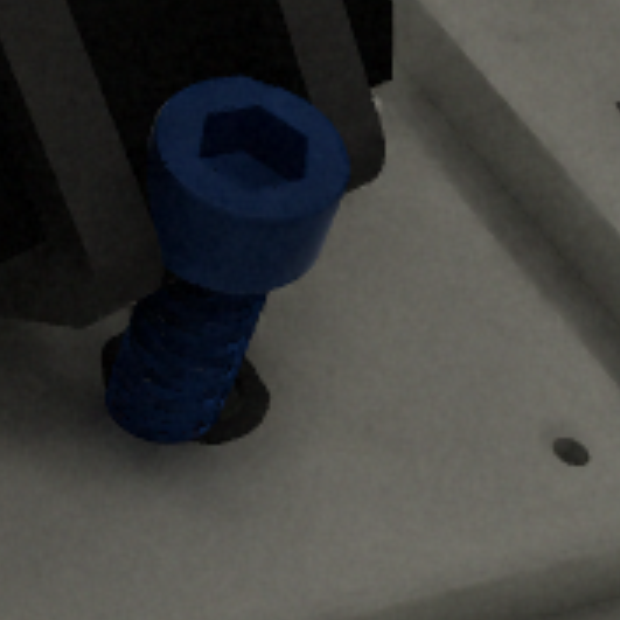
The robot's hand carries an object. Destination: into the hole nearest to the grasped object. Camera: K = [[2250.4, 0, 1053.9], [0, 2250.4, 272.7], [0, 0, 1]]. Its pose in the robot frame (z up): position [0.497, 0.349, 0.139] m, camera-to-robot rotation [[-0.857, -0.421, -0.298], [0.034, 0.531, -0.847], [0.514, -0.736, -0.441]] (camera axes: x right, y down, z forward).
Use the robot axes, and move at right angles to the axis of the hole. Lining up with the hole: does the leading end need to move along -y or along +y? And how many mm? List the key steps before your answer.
Move right ≈ 0.9 mm, along [-1.00, -0.02, 0.00]
Move farther from the camera ≈ 4.6 mm, along [0.02, -1.00, 0.00]
y: 0.9 × -0.02 + 4.6 × -1.0 = -4.6 mm
Answer: -y, 4.6 mm
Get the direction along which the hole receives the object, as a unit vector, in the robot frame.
[0.00, 0.00, -1.00]
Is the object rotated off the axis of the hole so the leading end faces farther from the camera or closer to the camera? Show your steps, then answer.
If it were straight, the object would be seen about 50° from end-on
It's seen about 39° from end-on
Its top leans 50 - 39 = 11° closer to the camera, so its leading end points farther from the camera
Answer: farther
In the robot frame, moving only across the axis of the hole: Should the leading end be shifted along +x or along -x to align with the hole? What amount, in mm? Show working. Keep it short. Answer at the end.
Move right ≈ 0.9 mm, along [-1.00, -0.02, 0.00]
Move farther from the camera ≈ 4.6 mm, along [0.02, -1.00, 0.00]
x: 0.9 × -1.0 + 4.6 × 0.02 = -0.8 mm
Answer: -x, 0.8 mm
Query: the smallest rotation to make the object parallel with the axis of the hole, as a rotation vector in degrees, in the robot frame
[12, -3, 0]
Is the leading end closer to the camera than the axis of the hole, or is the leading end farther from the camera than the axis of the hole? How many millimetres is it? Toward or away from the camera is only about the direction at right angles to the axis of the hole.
closer, 4.6 mm
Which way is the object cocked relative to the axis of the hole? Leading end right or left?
right
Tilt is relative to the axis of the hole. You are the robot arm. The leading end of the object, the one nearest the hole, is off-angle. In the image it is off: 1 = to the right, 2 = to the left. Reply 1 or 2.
1
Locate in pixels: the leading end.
[163, 401]
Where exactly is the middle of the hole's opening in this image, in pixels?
[186, 381]
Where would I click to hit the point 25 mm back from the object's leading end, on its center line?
[246, 179]
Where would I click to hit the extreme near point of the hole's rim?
[169, 416]
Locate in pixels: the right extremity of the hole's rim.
[242, 404]
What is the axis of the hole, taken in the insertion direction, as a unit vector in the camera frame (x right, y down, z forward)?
[-0.51, 0.74, 0.44]
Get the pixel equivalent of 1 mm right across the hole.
13.8
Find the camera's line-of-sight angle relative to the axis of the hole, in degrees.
51°
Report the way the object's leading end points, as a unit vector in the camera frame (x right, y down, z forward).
[-0.47, 0.63, 0.62]
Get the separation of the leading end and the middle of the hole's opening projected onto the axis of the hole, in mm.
1.2 mm
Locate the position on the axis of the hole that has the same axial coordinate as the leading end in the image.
[191, 370]
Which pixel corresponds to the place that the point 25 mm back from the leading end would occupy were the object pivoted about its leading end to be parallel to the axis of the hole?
[286, 144]
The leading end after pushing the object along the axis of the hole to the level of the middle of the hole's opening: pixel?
[157, 412]
